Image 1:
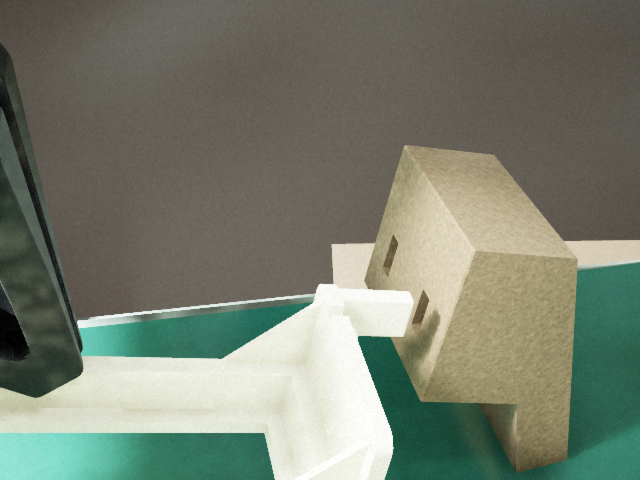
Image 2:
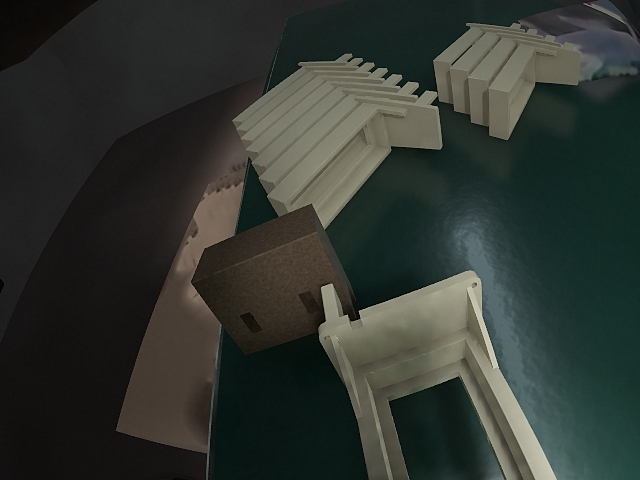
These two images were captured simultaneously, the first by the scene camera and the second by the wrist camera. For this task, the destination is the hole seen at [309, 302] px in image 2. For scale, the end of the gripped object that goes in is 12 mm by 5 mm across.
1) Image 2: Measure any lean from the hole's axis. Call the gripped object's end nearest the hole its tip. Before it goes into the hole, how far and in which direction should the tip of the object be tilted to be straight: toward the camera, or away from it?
2° away from the camera

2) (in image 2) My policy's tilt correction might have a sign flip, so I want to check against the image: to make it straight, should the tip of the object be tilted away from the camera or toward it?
The tip should be tilted away from the camera.

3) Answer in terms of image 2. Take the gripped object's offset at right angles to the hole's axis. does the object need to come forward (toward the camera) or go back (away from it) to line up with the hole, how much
back, 10.1 mm

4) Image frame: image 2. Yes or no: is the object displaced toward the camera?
Yes

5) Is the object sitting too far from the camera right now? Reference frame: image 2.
No

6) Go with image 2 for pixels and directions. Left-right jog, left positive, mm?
9.4 mm
